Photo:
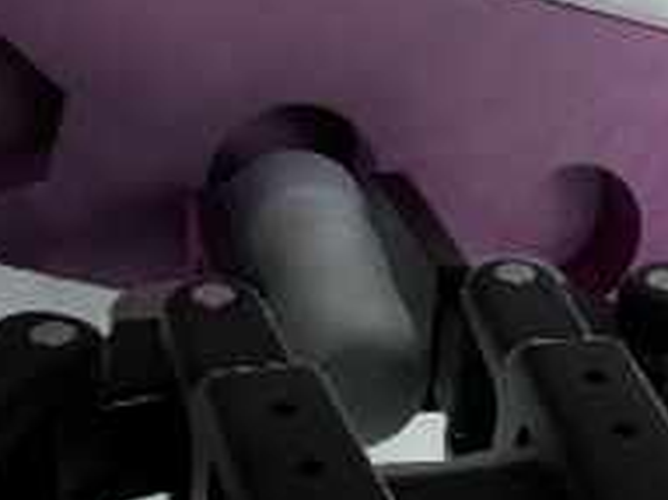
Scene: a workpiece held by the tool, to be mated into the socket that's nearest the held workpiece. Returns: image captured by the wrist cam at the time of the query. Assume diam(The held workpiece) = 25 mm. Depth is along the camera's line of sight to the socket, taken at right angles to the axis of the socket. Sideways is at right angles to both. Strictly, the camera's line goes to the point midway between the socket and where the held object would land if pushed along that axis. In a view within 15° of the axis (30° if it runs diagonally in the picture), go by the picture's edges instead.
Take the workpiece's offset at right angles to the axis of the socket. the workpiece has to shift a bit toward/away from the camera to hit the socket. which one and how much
toward, 4 mm
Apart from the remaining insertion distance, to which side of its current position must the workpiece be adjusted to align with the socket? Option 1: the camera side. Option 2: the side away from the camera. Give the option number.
1
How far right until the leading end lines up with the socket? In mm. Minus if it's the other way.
3
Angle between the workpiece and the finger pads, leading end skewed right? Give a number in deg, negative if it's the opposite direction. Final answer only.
0
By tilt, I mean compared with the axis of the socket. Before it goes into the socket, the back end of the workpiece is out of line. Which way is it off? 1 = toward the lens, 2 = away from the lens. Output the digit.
2
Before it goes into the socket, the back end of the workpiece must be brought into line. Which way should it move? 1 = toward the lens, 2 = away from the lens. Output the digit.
1
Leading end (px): (287,221)
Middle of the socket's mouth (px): (293,188)
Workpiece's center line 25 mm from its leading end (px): (317,294)
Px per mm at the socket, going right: 6.2
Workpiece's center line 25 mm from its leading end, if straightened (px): (314,283)
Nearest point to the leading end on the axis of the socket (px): (294,190)
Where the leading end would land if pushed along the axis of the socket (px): (286,218)
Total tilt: 4 deg
